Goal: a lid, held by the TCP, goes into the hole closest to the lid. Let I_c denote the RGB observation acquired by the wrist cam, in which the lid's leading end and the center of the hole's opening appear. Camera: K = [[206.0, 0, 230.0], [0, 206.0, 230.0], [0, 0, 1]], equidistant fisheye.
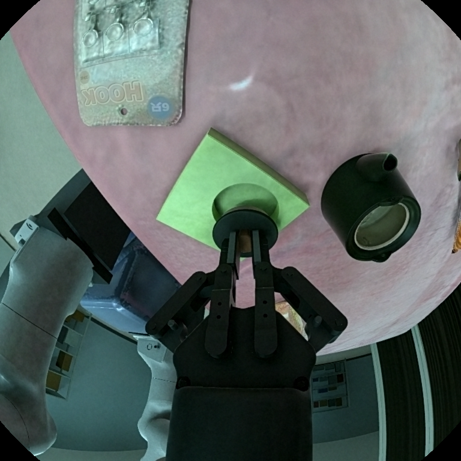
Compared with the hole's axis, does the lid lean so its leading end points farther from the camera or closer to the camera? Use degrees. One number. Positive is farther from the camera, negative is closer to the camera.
+2
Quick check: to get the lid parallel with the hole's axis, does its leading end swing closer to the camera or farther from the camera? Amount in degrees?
Closer, 2°
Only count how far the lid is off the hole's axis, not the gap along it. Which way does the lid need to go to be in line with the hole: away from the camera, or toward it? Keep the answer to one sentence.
It needs to go toward the camera.
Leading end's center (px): [245, 226]
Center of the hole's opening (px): [245, 211]
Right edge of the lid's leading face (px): [271, 226]
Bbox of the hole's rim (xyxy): [211, 183, 279, 235]
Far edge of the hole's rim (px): [245, 235]
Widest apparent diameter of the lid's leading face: 53 px
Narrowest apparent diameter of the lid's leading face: 40 px
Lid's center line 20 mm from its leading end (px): [245, 241]
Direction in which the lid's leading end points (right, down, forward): [0.04, -0.68, 0.73]
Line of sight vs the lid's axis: 42°
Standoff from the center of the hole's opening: 2.6 mm
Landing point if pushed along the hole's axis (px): [245, 224]
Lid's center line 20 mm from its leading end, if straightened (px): [244, 242]
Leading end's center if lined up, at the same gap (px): [245, 213]
